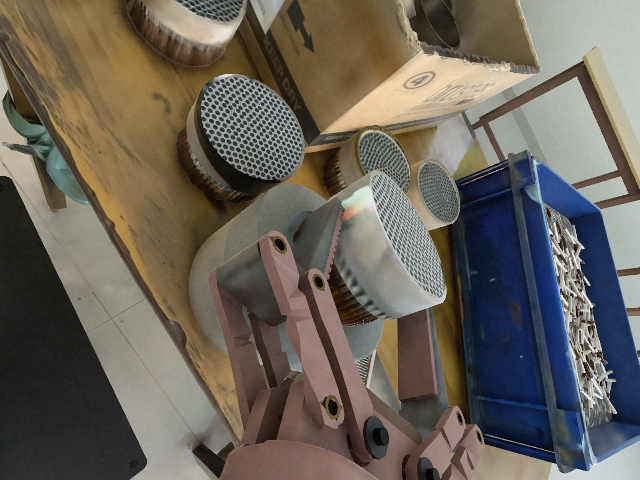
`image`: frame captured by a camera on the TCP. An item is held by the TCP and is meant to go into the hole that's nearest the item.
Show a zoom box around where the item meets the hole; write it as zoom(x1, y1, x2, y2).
zoom(260, 210, 480, 430)
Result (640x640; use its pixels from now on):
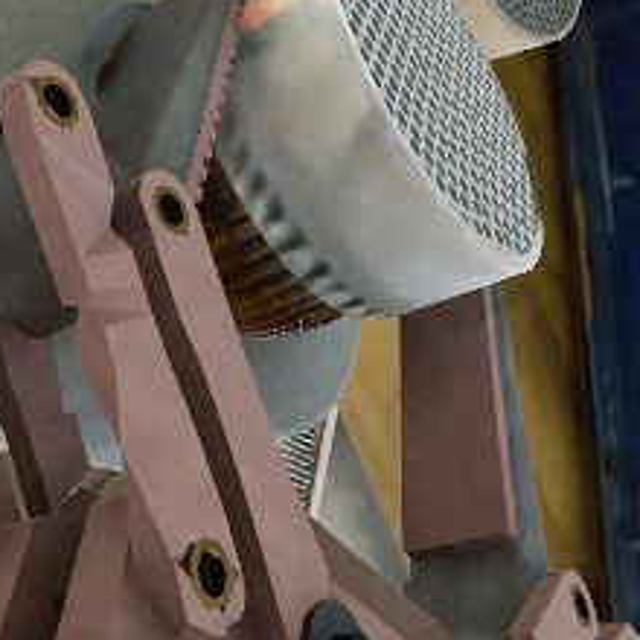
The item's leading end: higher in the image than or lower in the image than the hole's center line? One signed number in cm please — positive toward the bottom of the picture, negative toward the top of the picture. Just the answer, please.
0.44
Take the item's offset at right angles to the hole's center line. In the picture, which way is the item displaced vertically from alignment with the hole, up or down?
Down
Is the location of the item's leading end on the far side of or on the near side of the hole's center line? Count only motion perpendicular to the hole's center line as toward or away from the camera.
Near side
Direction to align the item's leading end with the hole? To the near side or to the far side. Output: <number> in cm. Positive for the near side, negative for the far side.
-0.71
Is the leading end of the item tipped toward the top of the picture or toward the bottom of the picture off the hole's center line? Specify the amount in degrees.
Up, 1°
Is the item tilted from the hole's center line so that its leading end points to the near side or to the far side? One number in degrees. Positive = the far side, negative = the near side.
0
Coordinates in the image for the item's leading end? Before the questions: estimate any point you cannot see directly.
(210, 175)
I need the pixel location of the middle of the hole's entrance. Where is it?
(206, 155)
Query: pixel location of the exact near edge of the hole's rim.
(113, 202)
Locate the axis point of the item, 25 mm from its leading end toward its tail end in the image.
(302, 130)
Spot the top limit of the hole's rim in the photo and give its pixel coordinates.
(125, 0)
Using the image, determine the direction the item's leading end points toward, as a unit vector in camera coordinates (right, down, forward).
[-0.76, 0.43, 0.50]
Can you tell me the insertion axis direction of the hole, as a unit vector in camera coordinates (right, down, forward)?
[-0.75, 0.45, 0.49]
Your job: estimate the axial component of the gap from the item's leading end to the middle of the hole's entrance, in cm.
0.25 cm
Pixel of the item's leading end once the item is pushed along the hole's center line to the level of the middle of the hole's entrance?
(202, 179)
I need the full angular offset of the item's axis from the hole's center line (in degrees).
1°
